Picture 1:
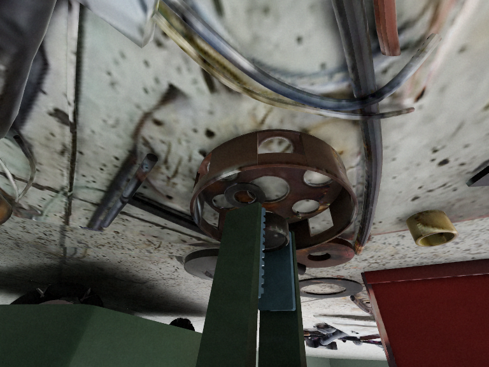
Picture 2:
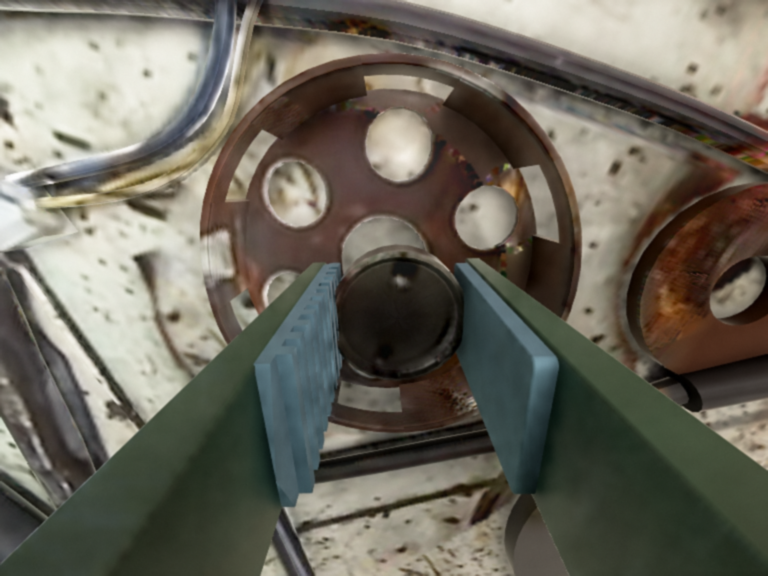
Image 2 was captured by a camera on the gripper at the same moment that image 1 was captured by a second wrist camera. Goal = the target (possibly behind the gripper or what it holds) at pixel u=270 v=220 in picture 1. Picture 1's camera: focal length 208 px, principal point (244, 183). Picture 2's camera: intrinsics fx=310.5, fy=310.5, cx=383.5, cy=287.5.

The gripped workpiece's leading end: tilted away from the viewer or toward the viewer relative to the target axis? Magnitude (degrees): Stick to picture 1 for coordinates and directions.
0 degrees
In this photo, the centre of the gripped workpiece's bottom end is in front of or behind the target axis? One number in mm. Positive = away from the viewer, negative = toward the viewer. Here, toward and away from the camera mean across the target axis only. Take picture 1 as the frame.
5.1
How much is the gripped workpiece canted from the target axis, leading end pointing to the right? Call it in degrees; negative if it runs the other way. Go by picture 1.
0
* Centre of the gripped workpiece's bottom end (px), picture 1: (262, 225)
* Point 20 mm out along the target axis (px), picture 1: (271, 251)
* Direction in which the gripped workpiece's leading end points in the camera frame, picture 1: [0.05, -0.76, 0.65]
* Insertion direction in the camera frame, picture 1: [0.06, -0.76, 0.65]
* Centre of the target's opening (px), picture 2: (390, 277)
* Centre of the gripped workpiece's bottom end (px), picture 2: (396, 304)
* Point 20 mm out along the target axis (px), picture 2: (391, 304)
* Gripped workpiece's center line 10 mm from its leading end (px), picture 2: (397, 319)
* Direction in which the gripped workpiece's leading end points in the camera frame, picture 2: [0.01, -0.30, 0.95]
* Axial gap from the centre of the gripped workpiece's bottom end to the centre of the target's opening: 0.8 mm
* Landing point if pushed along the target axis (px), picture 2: (396, 303)
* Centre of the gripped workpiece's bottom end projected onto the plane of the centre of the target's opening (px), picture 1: (262, 224)
